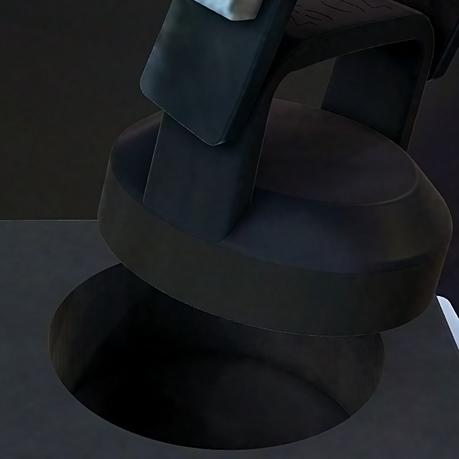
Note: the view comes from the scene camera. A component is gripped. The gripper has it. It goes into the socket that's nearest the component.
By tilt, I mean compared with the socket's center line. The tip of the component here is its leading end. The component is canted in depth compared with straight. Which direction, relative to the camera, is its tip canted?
Toward the camera

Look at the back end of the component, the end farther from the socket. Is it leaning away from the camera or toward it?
Away
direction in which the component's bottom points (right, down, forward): [-0.18, 0.89, 0.43]
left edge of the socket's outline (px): (49, 325)
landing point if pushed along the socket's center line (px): (255, 360)
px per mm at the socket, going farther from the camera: 2.5
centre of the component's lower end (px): (265, 246)

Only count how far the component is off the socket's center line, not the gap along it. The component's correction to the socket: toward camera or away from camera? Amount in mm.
Away from camera, 7 mm.
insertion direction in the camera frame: [-0.03, 0.85, 0.52]
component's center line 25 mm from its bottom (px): (291, 144)
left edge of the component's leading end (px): (97, 211)
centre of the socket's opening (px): (215, 340)
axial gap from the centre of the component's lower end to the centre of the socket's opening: 31 mm

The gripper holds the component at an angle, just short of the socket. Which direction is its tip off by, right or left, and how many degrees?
Left, 8.2 degrees

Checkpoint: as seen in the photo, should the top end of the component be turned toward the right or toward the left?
left
